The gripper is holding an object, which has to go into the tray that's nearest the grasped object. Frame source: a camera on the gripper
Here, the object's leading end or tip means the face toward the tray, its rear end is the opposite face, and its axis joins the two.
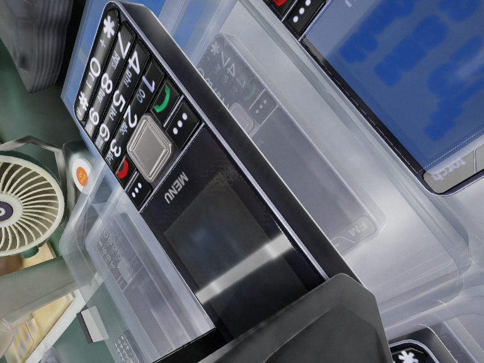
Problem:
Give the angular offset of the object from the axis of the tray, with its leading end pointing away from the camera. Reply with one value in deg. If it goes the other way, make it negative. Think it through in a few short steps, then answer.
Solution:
If it were straight, the object would be seen about 46° from end-on
It's seen about 46° from end-on
Its rear end leans 46 - 46 = 0°
=> 0
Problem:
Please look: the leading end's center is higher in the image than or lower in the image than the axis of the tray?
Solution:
lower
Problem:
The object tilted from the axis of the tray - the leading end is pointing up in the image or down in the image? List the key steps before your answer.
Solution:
Leading end at (213, 184)
10 mm back along its center line: (193, 193)
If it were straight, that would be at (192, 191)
The difference has a component of 2.4 px down in the image
At about 3.15 px/mm, that's 2.4 / 3.15 = 0.8 mm
Its rear end leans asin(0.8 / 10) = 5° that way, so its leading end points up in the image
=> up
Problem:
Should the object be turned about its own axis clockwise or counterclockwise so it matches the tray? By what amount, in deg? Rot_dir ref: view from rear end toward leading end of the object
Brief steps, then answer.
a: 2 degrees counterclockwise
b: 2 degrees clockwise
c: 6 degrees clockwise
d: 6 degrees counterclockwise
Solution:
Across its leading end, its midline runs from (124, 62) to (320, 330)
Matched to the tray, that would run from (122, 66) to (324, 329)
So it's rolled about 2° clockwise
=> a
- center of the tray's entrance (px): (250, 170)
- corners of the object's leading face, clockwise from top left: (148, 2), (385, 307), (272, 348), (105, 107)
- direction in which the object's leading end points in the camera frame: [0.59, -0.28, 0.76]
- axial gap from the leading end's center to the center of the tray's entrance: 25.6 mm
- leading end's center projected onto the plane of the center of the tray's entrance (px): (257, 170)
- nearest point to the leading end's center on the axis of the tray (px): (206, 184)
